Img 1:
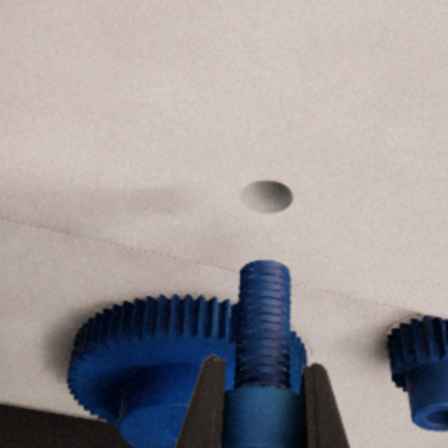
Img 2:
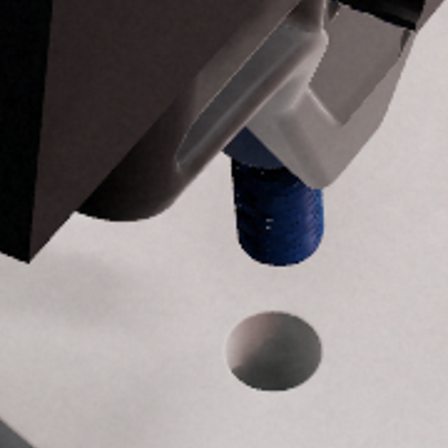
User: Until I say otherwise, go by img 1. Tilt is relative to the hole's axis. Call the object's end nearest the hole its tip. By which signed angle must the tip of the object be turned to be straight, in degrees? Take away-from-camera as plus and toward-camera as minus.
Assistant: +4°
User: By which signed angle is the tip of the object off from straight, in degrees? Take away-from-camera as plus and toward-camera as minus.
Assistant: -4°
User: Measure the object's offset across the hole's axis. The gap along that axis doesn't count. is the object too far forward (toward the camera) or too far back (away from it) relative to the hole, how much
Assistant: too far forward, 1.8 mm
